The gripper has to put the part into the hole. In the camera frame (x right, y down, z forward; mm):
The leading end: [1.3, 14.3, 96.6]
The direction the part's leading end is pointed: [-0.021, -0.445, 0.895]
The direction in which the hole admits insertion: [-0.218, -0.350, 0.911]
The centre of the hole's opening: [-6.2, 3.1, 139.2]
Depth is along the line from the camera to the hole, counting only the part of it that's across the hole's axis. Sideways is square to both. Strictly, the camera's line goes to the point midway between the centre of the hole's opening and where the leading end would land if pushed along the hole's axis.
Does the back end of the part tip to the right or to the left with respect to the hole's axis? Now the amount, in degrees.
left, 13°
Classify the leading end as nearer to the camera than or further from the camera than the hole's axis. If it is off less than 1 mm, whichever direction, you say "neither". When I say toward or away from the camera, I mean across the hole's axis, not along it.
nearer
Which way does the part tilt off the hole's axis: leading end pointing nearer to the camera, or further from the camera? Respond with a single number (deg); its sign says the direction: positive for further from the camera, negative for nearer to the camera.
-1
